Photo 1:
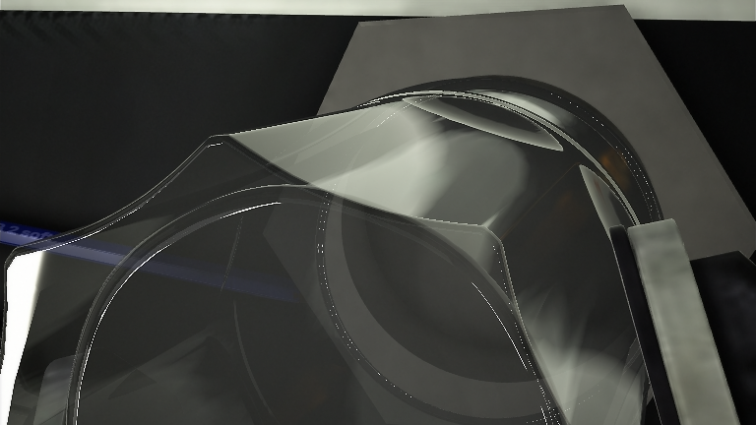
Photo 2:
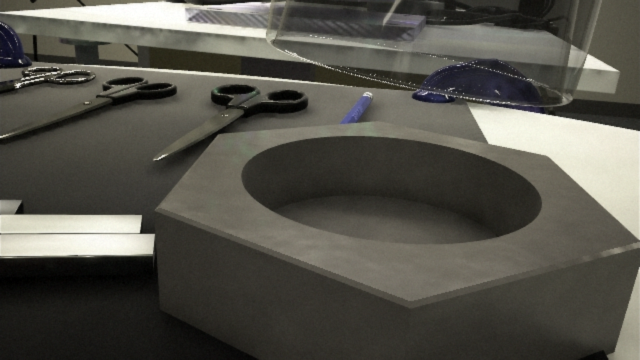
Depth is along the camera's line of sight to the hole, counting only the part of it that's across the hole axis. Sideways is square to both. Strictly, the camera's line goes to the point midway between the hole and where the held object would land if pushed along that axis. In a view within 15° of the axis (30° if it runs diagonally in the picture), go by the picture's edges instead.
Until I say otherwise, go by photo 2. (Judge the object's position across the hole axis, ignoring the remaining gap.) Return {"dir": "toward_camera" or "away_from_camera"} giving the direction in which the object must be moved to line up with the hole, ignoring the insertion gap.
{"dir": "away_from_camera"}
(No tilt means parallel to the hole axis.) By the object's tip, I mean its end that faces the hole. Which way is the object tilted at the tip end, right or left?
Left
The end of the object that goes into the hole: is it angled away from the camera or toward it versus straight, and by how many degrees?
Toward the camera, 2°
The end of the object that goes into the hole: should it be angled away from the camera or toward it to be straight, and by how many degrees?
Away from the camera, 2°
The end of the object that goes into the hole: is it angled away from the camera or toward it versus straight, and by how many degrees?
Toward the camera, 2°
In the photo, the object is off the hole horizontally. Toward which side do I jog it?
The left side
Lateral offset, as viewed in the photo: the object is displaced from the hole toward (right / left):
Right
